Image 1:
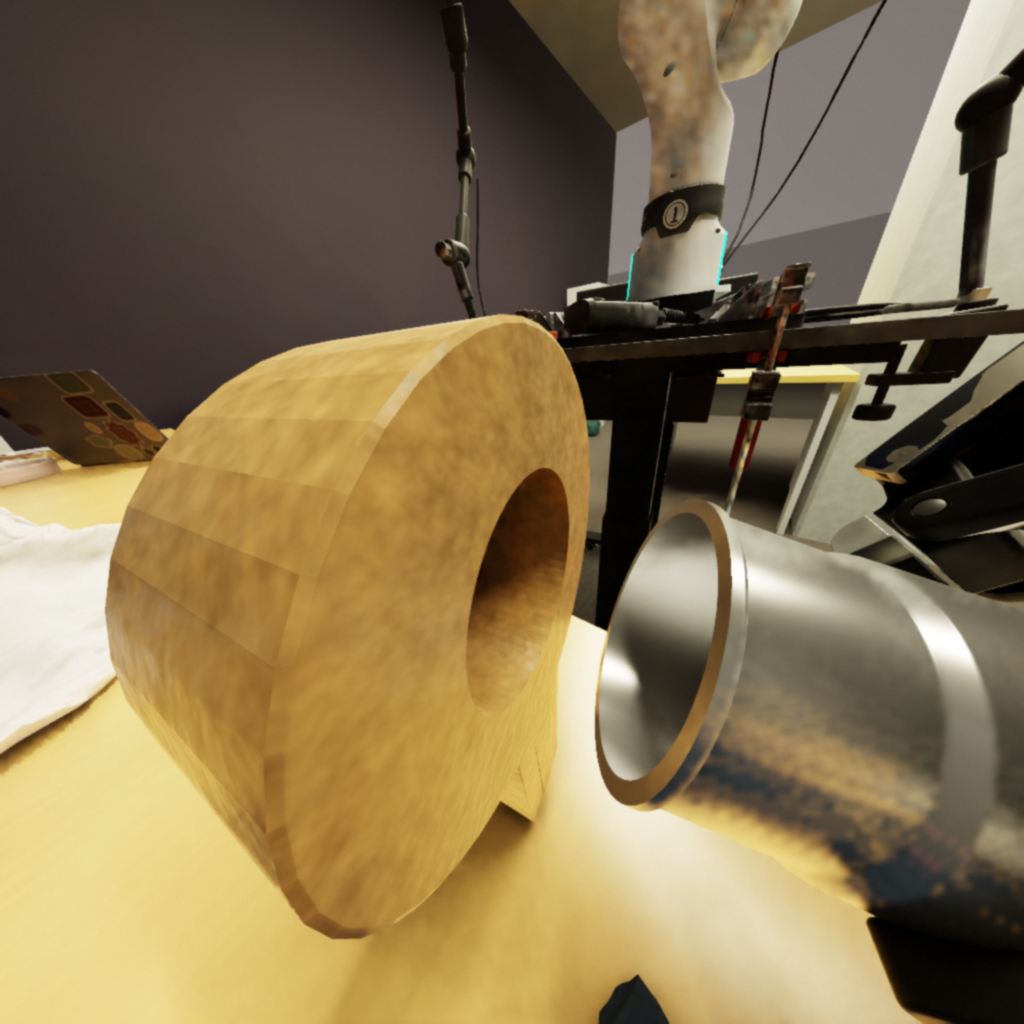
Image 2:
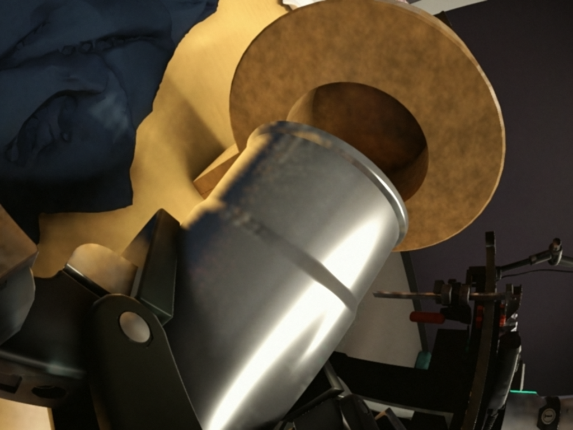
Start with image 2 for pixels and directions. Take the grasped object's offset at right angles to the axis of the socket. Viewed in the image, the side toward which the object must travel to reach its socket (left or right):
Right
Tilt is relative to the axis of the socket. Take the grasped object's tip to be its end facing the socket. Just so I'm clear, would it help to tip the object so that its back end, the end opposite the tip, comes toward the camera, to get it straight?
Yes
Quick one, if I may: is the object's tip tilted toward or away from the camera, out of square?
Toward
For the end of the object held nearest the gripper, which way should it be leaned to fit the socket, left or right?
right
